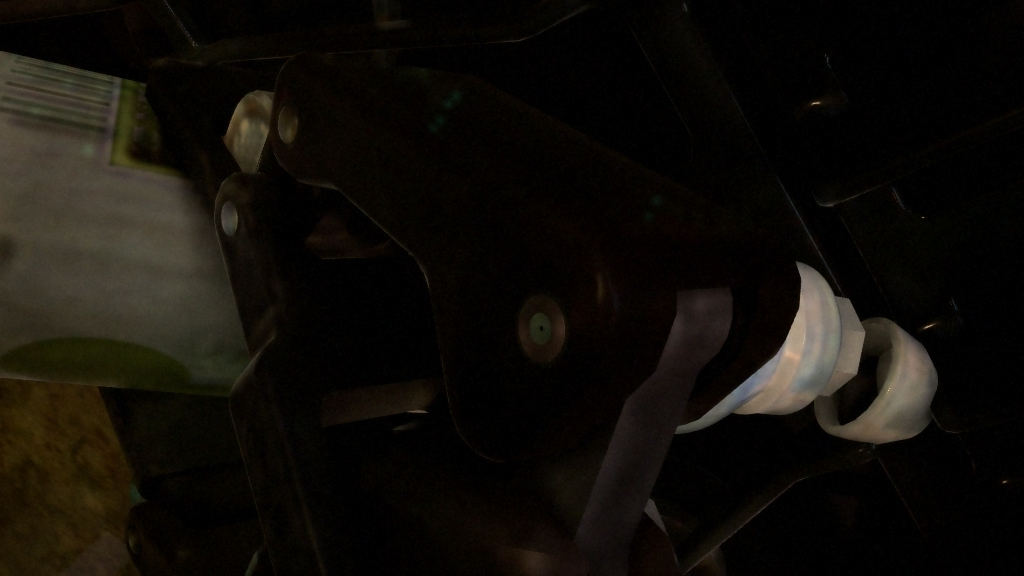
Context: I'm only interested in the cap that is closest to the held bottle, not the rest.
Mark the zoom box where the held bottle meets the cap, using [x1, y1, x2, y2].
[720, 220, 970, 470]
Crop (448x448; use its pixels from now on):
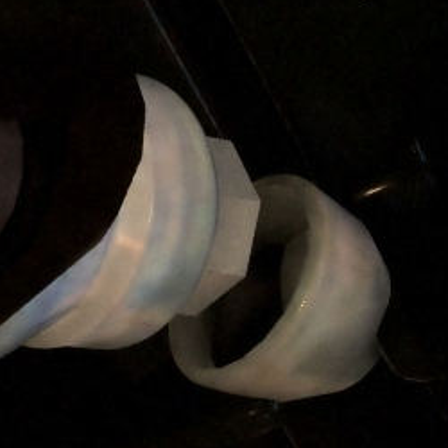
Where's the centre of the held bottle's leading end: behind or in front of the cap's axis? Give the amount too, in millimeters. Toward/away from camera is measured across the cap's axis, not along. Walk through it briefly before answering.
Leading end at (187, 222), cap at (238, 275)
Gap along the axis ≈ 8.5 mm
Pushed straight in, it lands at (237, 246)
Its miss has a component of 14.4 px away from the viewer
Scale that way ≈ 3.86 px/mm
Offset = 14.4 / 3.86 = 3.7 mm
Answer: behind, 3.7 mm
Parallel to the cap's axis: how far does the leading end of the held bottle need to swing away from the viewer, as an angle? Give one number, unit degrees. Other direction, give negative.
-18
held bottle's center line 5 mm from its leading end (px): (160, 218)
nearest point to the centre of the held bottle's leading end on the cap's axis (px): (187, 250)
